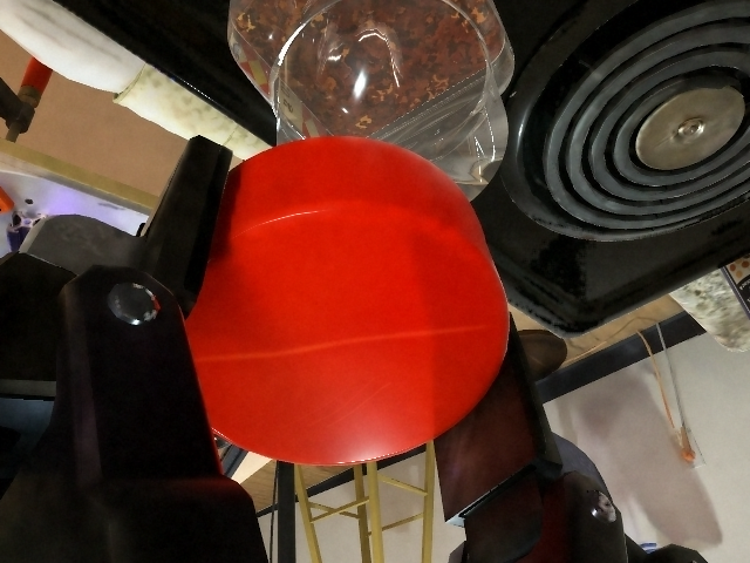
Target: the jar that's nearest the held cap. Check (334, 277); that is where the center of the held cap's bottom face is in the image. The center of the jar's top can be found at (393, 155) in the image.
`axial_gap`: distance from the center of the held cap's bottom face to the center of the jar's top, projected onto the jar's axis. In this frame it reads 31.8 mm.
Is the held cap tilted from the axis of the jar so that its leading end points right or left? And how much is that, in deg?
Left, 1°
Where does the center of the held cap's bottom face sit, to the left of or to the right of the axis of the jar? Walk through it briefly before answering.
Leading end at (334, 277), jar at (393, 155)
Gap along the axis ≈ 31.8 mm
Pushed straight on, it lands at (325, 161)
Its miss has a component of 68.1 px left
Scale that way ≈ 4.63 px/mm
Offset = 68.1 / 4.63 = 14.7 mm
Answer: Left
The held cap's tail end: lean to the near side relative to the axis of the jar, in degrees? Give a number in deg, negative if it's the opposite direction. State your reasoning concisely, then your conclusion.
Leading end at (334, 277)
20 mm back along its center line: (340, 350)
If it were straight, that would be at (342, 371)
The difference has a component of 17.0 px to the near side
At about 3.17 px/mm, that's 17.0 / 3.17 = 5.4 mm
Its tail end leans asin(5.4 / 20) = 16° that way, so its leading end points to the far side
Answer: 16
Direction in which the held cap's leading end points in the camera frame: [-0.10, -0.60, 0.80]
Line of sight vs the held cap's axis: 36°
